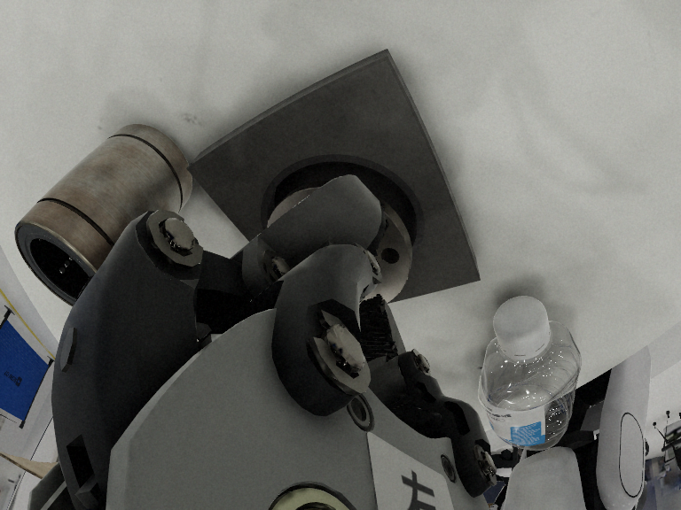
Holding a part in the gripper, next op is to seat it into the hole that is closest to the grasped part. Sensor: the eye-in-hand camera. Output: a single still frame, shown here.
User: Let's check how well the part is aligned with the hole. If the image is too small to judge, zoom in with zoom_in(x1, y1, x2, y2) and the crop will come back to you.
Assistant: zoom_in(190, 80, 480, 370)
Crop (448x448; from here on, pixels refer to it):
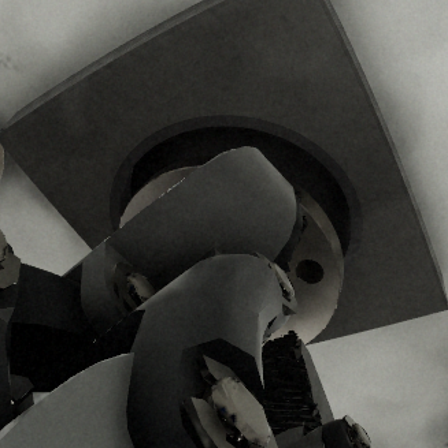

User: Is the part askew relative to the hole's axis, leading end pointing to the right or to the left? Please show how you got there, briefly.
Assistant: Leading end at [230, 259]
10 mm back along its center line: [217, 283]
If it were straight, that would be at [224, 288]
The difference has a component of 8.0 px to the left
At about 4.24 px/mm, that's 8.0 / 4.24 = 1.9 mm
Its rear end leans asin(1.9 / 10) = 11° that way, so its leading end points to the right
Final answer: Right

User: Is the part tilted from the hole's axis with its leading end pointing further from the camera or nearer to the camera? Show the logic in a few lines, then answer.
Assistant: Leading end at [230, 259]
10 mm back along its center line: [217, 283]
If it were straight, that would be at [224, 288]
The difference has a component of 2.9 px nearer to the camera
At about 2.87 px/mm, that's 2.9 / 2.87 = 1.0 mm
Its rear end leans asin(1.0 / 10) = 6° that way, so its leading end points further from the camera
Final answer: Further

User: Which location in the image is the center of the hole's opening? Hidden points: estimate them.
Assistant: [233, 229]

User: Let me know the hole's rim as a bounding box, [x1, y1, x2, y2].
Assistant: [120, 126, 350, 306]

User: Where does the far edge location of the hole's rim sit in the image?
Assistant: [218, 304]

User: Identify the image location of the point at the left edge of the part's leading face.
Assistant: [127, 227]

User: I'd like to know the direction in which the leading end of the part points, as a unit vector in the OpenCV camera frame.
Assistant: [0.29, -0.58, 0.76]

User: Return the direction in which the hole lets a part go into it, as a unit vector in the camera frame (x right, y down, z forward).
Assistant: [0.13, -0.70, 0.70]

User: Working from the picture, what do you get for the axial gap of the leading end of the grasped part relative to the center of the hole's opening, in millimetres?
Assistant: 10.8

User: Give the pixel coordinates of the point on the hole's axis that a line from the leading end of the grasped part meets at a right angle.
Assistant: [227, 257]

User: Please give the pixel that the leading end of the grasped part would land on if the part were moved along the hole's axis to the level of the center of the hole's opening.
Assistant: [235, 231]
